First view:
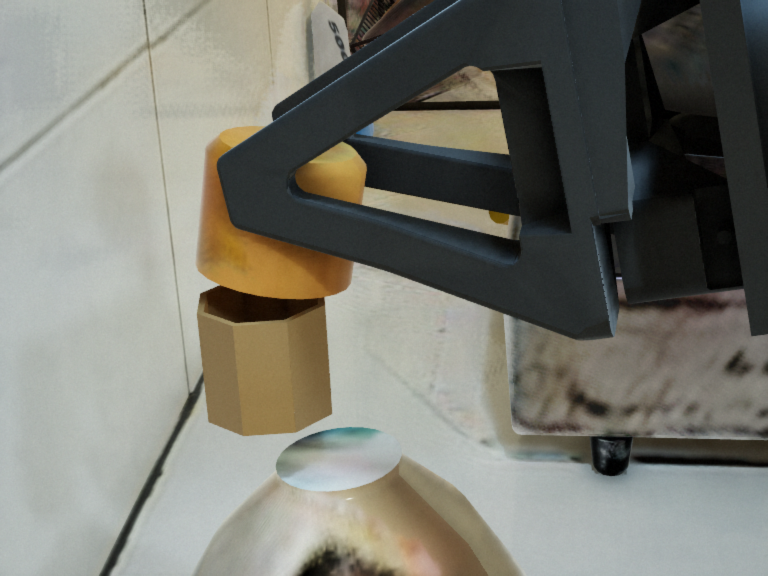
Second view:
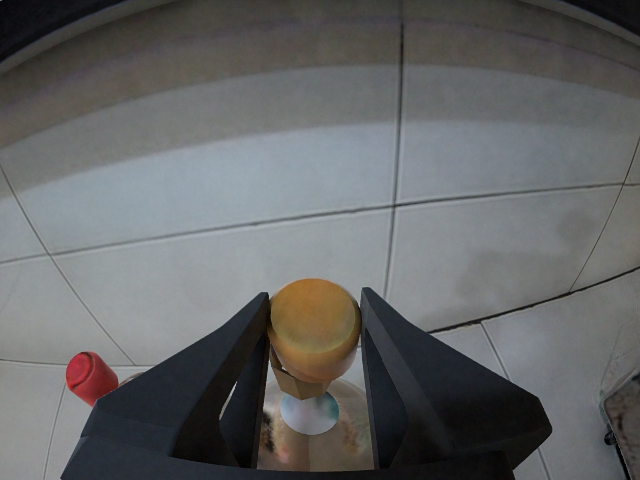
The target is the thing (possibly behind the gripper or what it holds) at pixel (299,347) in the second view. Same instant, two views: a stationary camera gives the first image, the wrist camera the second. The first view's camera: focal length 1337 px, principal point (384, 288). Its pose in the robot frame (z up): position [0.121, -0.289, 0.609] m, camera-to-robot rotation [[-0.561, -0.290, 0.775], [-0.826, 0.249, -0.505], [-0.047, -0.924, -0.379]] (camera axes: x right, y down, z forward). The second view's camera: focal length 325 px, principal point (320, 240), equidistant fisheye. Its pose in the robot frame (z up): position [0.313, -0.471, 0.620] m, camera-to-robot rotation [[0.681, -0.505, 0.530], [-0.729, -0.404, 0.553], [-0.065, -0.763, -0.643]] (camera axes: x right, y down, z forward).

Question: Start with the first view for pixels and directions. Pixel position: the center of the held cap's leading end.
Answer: (273, 270)
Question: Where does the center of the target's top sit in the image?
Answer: (261, 299)
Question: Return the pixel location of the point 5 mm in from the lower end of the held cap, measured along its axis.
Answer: (276, 248)
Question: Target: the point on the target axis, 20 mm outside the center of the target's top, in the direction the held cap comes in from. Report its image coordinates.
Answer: (253, 209)
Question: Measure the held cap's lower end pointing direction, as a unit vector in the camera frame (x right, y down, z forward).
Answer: [-0.15, 0.93, 0.33]
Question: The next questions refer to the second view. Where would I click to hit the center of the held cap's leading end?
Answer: (316, 344)
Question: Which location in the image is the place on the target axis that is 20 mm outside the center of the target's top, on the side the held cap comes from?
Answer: (292, 320)
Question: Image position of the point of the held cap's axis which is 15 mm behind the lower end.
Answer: (316, 330)
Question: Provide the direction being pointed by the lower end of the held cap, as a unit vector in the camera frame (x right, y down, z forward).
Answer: [-0.03, 0.64, 0.77]
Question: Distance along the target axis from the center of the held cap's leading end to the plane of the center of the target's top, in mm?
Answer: 3.4 mm
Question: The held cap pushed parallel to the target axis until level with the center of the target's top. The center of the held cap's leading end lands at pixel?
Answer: (316, 348)
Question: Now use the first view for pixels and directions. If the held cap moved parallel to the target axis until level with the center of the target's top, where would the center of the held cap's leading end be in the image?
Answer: (275, 285)
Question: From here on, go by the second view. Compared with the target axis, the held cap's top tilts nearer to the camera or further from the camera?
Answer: Nearer
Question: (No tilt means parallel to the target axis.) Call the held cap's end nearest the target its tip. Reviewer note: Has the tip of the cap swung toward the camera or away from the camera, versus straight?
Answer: The tip has swung 11° away from the camera.
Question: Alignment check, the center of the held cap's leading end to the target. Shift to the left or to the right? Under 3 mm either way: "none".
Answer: Left
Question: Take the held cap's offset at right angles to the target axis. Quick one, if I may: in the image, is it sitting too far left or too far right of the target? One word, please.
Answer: right
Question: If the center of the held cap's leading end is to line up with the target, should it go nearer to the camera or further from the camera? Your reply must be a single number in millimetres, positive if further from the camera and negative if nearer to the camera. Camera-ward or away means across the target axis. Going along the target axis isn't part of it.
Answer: +2.0
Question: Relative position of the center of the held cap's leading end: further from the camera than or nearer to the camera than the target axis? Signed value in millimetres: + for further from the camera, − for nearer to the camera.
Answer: -2.0
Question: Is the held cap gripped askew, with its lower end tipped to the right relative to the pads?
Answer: No
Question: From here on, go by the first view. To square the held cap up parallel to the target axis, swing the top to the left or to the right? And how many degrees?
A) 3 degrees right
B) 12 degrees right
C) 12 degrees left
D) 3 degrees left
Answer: C
